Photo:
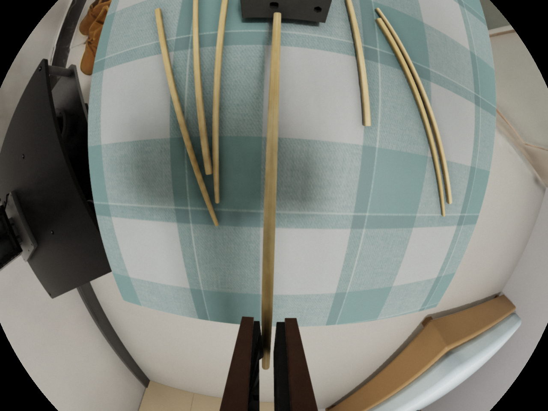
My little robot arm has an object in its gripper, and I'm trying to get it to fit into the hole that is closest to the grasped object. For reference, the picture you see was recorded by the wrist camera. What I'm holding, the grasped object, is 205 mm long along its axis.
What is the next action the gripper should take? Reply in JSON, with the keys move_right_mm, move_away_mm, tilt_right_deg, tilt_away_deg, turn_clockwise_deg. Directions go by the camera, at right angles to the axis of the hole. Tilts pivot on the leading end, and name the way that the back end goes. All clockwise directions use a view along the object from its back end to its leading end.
{"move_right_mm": -2.5, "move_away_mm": -5.2, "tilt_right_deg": 0, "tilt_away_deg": 3, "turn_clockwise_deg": 0}

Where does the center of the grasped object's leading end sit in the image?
[277, 14]

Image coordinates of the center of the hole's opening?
[274, 5]

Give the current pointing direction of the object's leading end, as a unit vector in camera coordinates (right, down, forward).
[0.03, -0.99, 0.11]

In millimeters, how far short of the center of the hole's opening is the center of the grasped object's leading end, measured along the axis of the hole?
5 mm

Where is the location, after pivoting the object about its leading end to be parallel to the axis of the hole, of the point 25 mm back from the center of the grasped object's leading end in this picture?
[276, 34]

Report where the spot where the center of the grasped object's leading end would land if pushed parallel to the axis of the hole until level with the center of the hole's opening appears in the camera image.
[277, 11]
